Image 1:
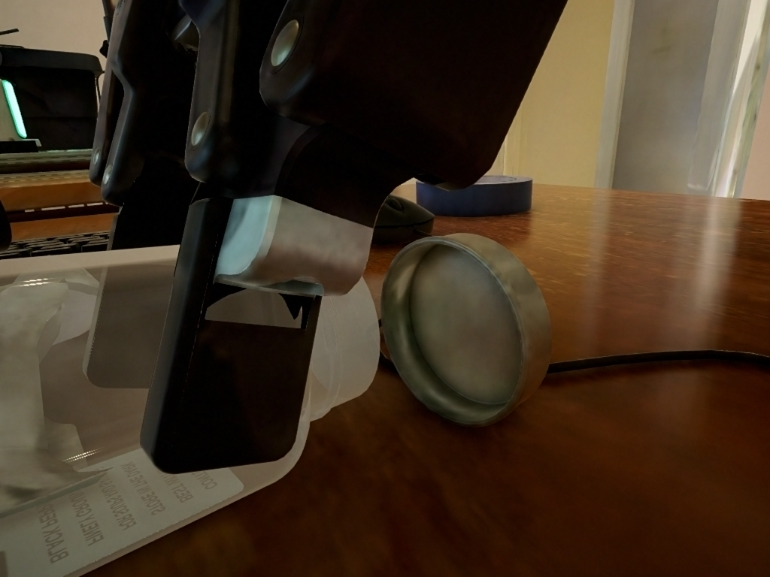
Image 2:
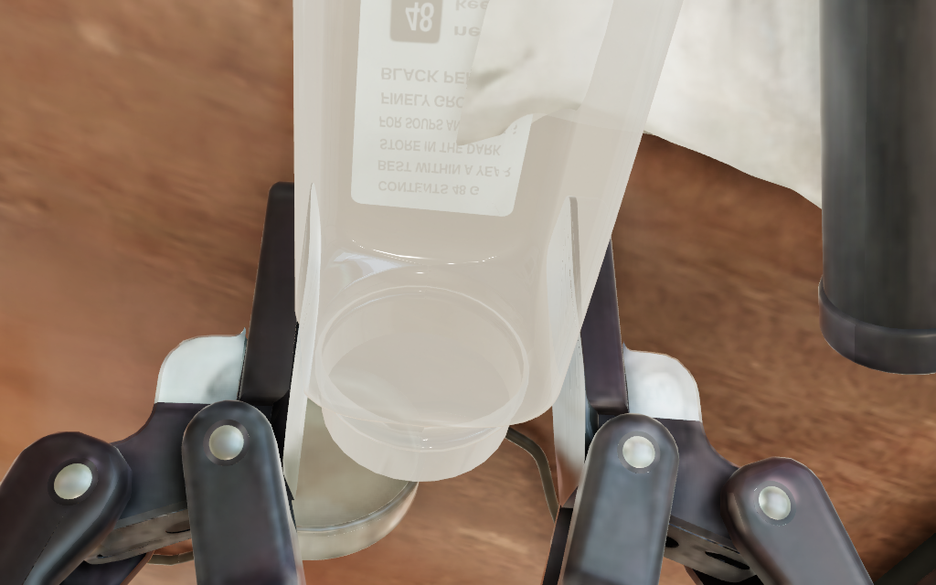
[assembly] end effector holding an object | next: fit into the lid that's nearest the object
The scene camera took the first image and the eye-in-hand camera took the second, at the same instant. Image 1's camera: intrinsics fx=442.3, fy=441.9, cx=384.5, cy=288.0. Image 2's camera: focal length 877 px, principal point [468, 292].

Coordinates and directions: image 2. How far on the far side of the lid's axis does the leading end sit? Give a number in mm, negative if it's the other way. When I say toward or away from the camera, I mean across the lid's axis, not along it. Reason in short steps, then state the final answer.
Image 2: leading end at [417, 402], lid at [317, 439]
Image 1: leading end at [332, 323], lid at [442, 333]
Let g be the gap along the axis, d the offset away from image 2's camera, and s the offset to the right in image 2
s ≈ 18.9 mm
In image 2 it looks 7.5 mm out along the axis: 0.65 g + 0.75 d - 0.06 s = 7.5
In image 1 it looks -12.1 mm across the axis (down is positive): 0.88 d - 0.47 s = -12.1
Solving: g = 17.5 mm, d = -3.7 mm
Answer: -3.7

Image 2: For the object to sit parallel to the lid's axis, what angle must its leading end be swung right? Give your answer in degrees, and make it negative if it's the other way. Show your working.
Leading end at [417, 402]
50 mm back along its center line: [447, 193]
If it were straight, that would be at [451, 181]
The difference has a component of 4.3 px left
At about 6.46 px/mm, that's 4.3 / 6.46 = 0.7 mm
Its rear end leans asin(0.7 / 50) = 1° that way, so its leading end points right
Answer: -1

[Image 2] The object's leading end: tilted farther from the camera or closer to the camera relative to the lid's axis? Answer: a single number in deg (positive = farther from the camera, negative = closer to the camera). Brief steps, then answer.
Leading end at [417, 402]
50 mm back along its center line: [447, 193]
If it were straight, that would be at [451, 181]
The difference has a component of 12.4 px closer to the camera
At about 3.49 px/mm, that's 12.4 / 3.49 = 3.6 mm
Its rear end leans asin(3.6 / 50) = 4° that way, so its leading end points farther from the camera
Answer: 4
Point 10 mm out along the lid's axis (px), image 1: [410, 346]
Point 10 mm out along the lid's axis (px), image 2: [319, 405]
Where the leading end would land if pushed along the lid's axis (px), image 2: [408, 461]
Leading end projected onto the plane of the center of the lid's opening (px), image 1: [388, 305]

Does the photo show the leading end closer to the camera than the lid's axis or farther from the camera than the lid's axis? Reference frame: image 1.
Farther

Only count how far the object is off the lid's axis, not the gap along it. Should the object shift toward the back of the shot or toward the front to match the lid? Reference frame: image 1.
Toward the front
